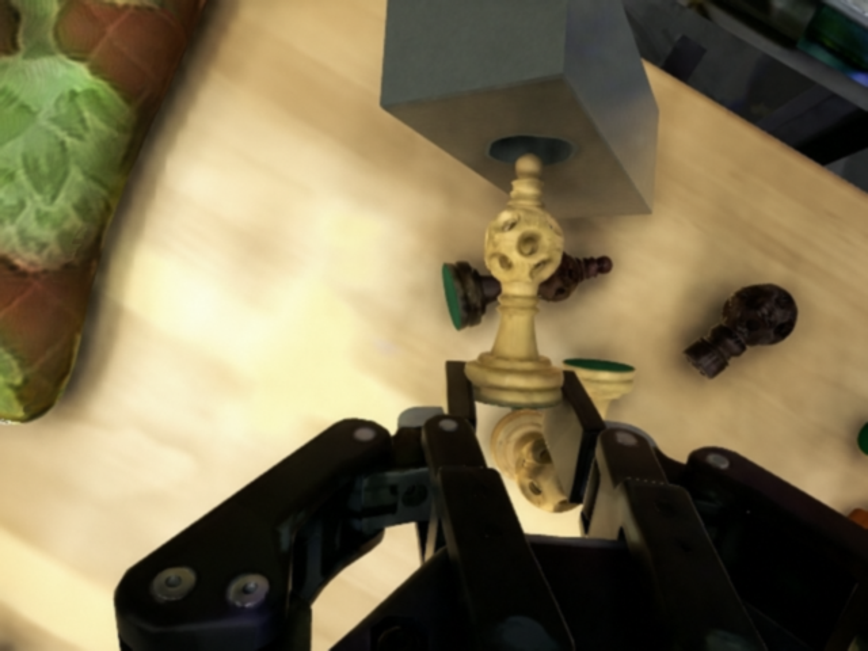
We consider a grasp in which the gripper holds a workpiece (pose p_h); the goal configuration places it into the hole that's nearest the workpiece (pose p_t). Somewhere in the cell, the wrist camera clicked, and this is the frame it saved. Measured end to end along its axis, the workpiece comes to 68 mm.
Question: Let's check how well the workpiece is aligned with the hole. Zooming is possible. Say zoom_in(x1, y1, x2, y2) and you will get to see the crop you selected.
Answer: zoom_in(320, 30, 690, 400)
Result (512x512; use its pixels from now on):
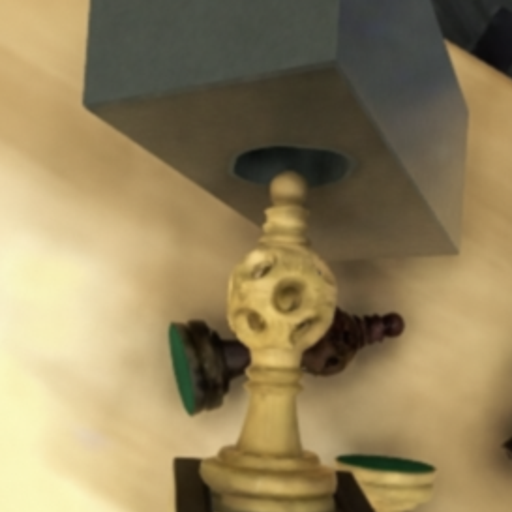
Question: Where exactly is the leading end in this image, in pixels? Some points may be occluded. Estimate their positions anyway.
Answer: [290, 172]
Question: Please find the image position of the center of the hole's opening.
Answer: [290, 168]
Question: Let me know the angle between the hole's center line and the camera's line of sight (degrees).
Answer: 71
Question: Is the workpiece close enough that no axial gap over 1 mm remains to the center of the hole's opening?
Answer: yes
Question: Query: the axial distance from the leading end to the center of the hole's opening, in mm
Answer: 0.8
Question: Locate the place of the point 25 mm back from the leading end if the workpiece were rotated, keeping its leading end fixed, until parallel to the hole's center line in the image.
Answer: [281, 296]
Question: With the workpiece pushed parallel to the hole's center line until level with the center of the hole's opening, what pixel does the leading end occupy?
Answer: [290, 168]
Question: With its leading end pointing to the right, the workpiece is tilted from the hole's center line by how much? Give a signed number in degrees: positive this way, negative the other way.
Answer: 0
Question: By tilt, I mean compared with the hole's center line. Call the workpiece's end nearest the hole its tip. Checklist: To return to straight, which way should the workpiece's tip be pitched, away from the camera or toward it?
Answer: The tip should be pitched 5° away from the camera.
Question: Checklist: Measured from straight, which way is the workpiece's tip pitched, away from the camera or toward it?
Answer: The tip is pitched 5° toward the camera.
